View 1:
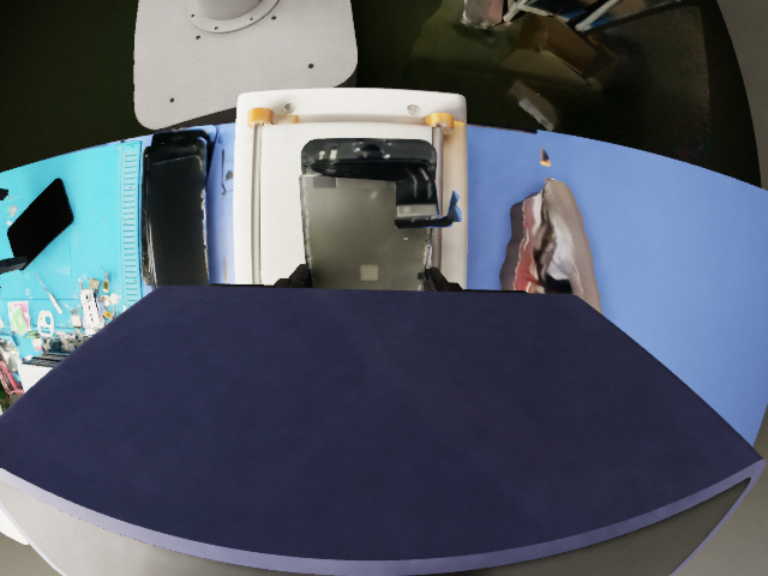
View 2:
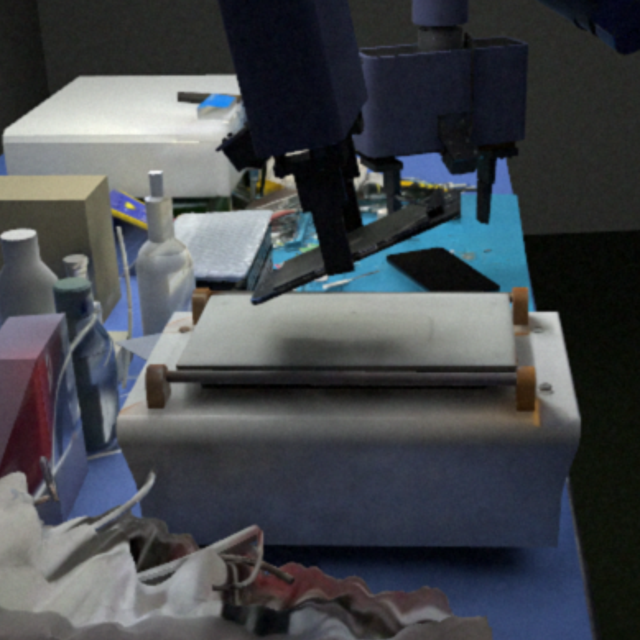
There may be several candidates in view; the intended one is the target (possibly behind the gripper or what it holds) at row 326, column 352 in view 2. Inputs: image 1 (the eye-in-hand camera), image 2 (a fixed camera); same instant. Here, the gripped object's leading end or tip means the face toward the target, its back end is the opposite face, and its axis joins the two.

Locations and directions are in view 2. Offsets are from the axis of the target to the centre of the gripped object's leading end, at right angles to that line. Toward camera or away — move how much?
11 mm away from the camera.

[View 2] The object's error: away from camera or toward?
Toward the camera.

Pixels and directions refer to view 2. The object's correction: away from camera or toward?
Away from the camera.

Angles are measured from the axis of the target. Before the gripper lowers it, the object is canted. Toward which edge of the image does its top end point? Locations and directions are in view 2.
Left

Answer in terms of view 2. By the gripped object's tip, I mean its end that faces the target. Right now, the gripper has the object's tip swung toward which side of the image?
Right

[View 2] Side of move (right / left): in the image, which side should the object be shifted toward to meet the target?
Left

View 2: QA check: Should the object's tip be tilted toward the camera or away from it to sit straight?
The tip should be tilted 6° away from the camera.

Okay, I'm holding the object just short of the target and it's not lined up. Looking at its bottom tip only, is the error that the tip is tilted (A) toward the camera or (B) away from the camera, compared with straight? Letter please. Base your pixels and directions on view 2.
A

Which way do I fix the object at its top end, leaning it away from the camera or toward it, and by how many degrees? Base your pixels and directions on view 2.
Toward the camera, 6°
